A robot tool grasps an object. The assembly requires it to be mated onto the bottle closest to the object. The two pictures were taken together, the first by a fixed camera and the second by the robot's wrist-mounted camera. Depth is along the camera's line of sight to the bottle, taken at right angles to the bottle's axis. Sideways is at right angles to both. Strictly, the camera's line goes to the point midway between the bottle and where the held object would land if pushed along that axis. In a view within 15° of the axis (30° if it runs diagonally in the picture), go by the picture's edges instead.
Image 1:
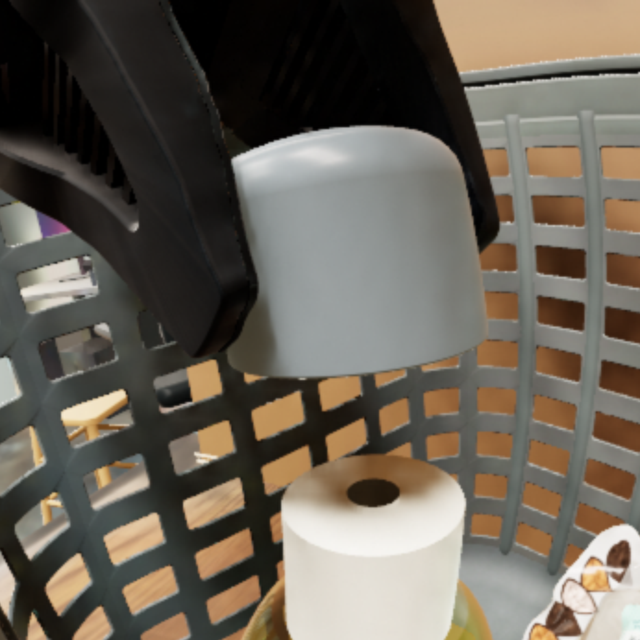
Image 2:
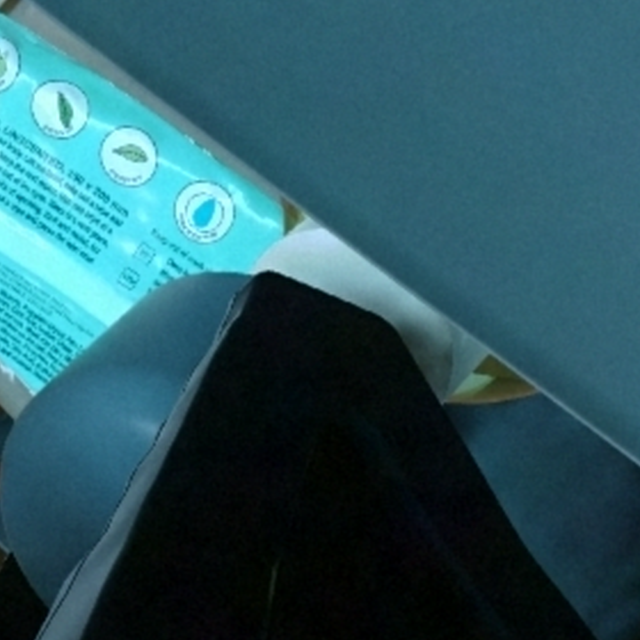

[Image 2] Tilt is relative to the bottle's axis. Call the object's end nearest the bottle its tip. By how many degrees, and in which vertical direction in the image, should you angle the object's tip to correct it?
4° down
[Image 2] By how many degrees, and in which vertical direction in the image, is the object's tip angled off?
4° up
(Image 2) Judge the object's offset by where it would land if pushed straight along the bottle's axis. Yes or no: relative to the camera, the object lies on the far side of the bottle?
No
